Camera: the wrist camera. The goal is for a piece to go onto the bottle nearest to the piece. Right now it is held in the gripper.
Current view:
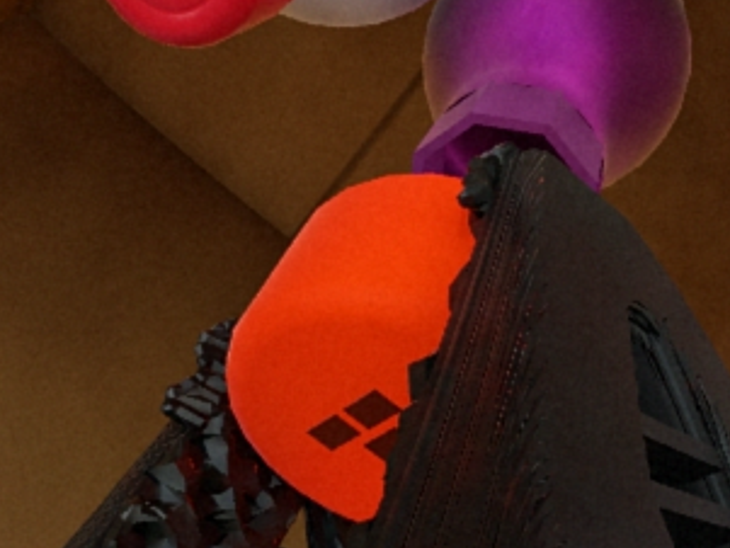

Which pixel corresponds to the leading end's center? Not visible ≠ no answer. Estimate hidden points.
[444, 316]

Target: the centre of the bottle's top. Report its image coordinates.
[499, 203]

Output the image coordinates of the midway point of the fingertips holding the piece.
[431, 265]

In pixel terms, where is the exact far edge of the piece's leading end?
[400, 411]

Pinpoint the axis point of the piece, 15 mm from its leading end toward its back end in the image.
[395, 436]

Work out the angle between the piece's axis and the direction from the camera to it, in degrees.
43°

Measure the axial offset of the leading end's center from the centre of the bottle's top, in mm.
29.4 mm

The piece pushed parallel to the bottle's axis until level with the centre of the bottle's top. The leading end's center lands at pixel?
[503, 180]

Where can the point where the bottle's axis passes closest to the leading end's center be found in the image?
[440, 343]

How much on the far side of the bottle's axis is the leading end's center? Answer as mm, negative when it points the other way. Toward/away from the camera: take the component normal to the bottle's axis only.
-3.2

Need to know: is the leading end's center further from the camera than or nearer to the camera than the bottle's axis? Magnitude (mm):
nearer, 3.2 mm

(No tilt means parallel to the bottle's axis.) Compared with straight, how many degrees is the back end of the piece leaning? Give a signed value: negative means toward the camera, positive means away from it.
+5°

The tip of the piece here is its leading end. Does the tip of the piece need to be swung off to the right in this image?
Yes.
